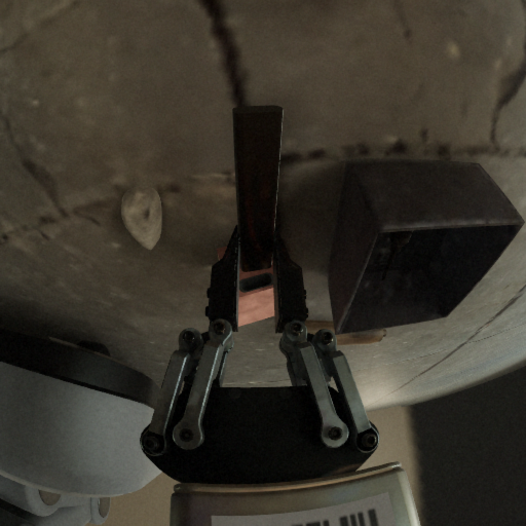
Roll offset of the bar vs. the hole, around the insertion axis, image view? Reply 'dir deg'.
cw 6
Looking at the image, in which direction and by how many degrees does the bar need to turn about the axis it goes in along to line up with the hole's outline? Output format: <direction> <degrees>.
counterclockwise 6
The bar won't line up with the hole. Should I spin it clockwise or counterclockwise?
Spin it 6° counterclockwise.
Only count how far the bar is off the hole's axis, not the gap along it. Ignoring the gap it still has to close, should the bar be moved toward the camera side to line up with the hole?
Yes
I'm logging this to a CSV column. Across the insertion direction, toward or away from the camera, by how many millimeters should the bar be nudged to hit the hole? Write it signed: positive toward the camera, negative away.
4.2
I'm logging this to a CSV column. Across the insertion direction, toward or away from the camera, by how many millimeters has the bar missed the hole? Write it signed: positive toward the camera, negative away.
-4.2
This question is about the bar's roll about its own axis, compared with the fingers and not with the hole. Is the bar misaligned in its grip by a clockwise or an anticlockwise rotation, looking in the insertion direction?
Anticlockwise
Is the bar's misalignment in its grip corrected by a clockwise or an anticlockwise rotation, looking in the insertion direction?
Clockwise
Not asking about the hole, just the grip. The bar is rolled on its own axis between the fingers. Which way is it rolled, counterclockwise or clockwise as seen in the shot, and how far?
Counterclockwise, 11°
